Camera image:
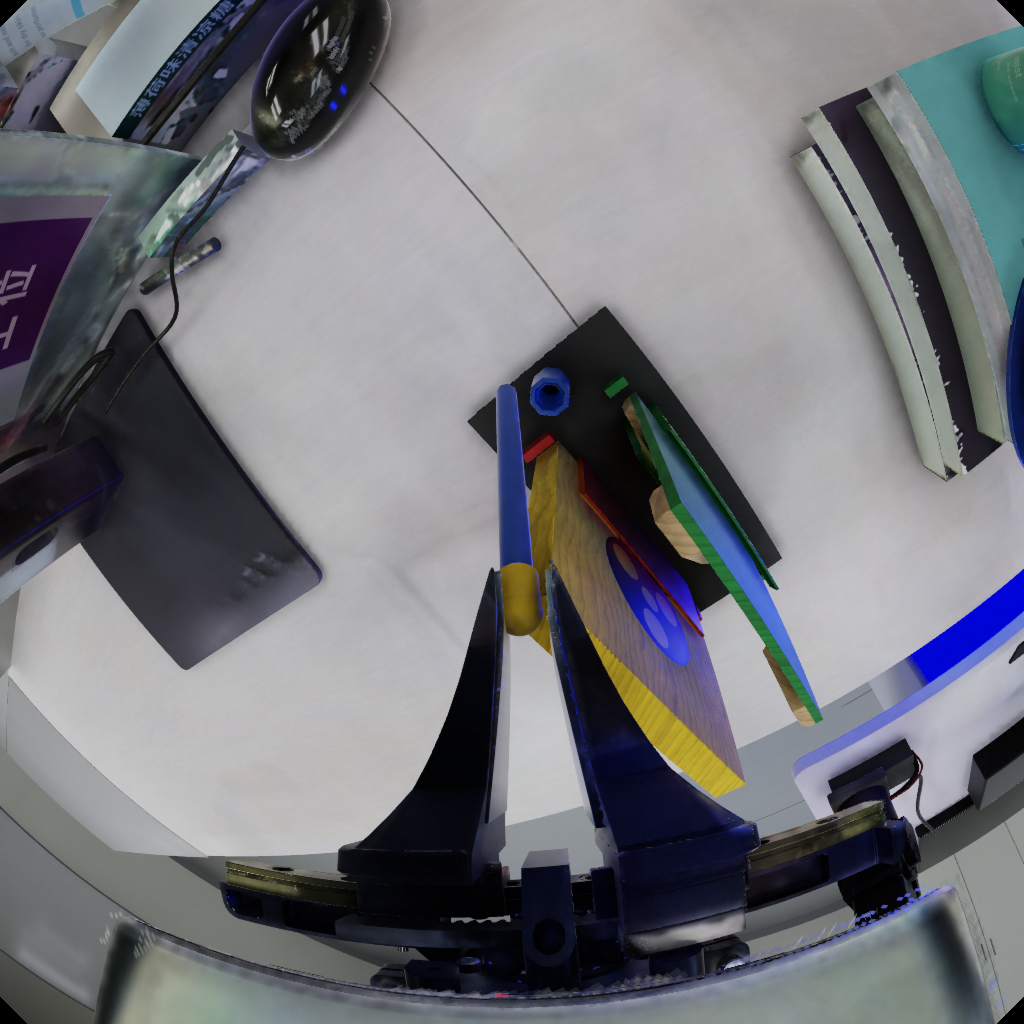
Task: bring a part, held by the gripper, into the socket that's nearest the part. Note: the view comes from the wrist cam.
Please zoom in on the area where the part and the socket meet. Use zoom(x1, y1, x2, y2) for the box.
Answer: zoom(390, 310, 570, 490)
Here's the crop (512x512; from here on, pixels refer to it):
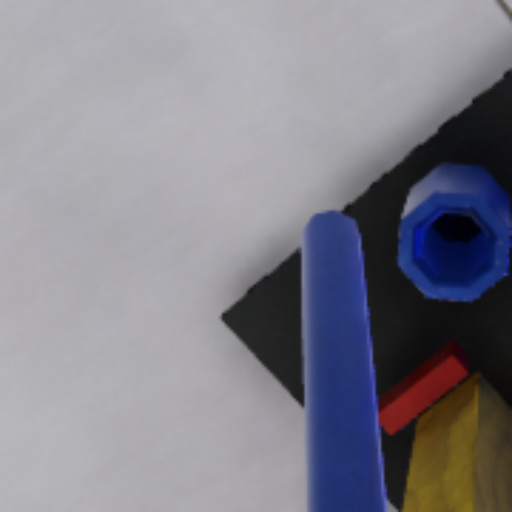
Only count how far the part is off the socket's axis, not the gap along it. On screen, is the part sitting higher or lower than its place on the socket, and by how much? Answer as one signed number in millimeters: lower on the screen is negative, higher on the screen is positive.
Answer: +2.9 mm
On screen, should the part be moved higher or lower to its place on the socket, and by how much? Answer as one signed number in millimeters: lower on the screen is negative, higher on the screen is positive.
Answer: -2.9 mm
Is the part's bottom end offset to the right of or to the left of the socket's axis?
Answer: Left
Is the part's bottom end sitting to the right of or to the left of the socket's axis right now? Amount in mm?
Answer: Left, 20.1 mm
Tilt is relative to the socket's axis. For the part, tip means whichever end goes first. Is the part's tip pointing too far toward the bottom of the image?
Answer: No
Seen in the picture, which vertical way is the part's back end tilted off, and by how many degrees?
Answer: Down, 15°
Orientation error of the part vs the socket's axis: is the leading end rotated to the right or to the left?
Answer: Left
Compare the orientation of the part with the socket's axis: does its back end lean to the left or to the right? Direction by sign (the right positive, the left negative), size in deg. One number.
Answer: +8
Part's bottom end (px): [330, 228]
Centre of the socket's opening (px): [453, 247]
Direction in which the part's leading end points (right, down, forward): [-0.04, -0.66, 0.75]
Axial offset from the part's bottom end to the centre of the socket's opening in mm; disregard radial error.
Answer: Hard to tell from nearly end-on: roughly 0 to 6 mm. A side view would settle it.
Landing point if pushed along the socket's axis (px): [331, 227]
